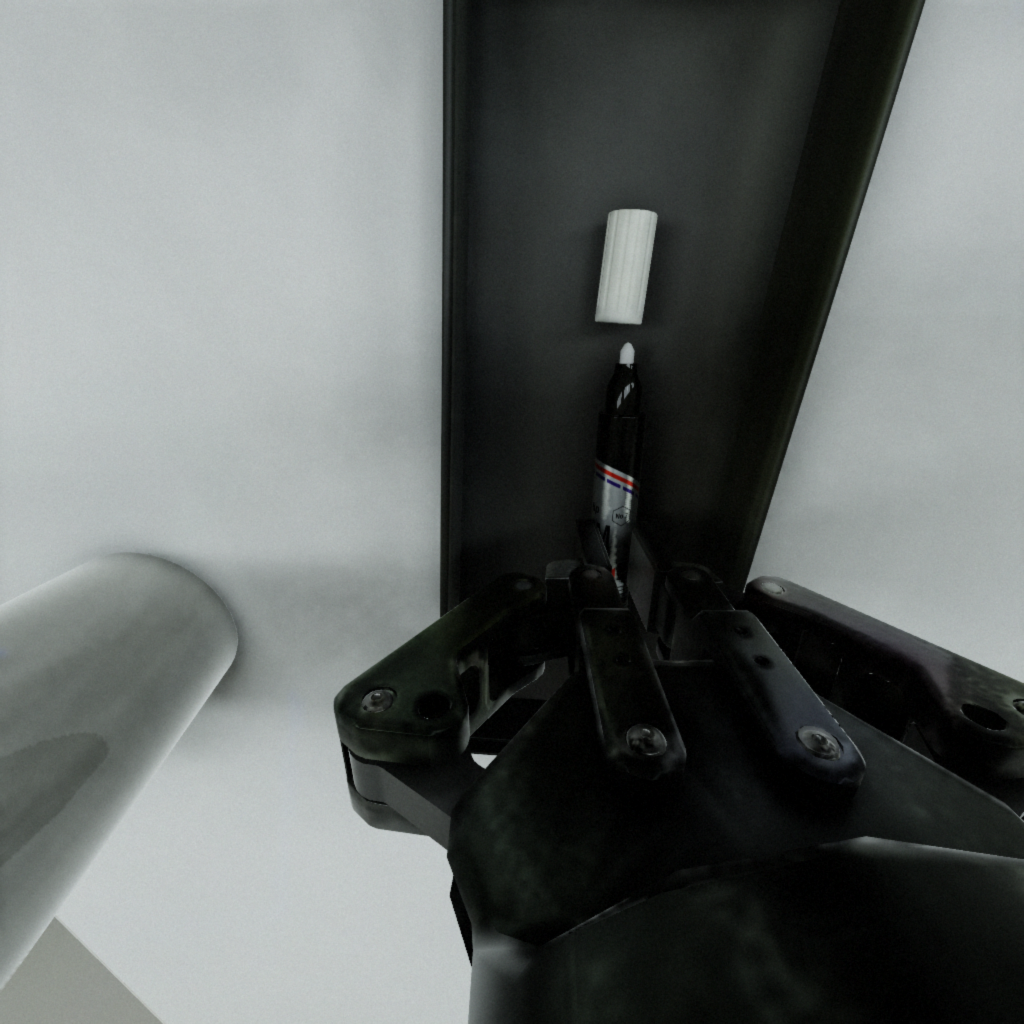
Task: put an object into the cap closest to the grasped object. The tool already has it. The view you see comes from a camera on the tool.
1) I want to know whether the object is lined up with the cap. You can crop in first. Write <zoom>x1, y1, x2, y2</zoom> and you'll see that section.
<zoom>570, 300, 710, 440</zoom>
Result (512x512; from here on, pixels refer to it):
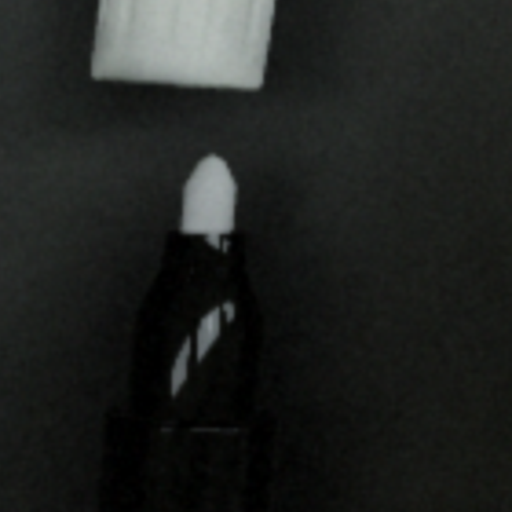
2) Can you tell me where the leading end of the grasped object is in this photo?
(212, 154)
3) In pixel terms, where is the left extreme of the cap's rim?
(102, 79)
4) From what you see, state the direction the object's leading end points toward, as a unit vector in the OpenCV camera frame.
[0.00, -0.93, -0.36]
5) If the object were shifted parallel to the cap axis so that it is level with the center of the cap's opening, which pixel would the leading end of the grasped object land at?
(222, 86)
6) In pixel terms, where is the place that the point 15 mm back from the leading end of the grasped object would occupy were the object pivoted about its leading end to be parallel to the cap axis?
(185, 339)
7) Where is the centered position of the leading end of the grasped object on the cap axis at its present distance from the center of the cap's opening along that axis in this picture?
(165, 152)
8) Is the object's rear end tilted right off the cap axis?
Yes
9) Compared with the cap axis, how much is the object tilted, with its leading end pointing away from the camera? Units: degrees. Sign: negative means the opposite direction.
1
